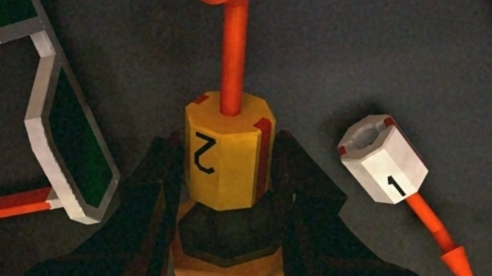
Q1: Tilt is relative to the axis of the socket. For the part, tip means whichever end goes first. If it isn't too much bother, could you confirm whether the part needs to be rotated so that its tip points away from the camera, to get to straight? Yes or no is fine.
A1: No
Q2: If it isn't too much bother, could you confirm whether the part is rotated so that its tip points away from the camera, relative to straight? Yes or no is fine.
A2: Yes
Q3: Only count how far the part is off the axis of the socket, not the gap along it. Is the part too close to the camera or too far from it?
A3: Too far
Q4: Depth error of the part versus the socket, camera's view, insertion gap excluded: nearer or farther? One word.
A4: farther
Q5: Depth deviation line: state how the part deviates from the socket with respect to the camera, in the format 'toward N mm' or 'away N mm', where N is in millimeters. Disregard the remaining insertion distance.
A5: away 2 mm
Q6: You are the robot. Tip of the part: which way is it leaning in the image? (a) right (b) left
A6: b
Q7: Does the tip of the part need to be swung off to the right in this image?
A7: Yes.
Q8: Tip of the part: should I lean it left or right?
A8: Right.
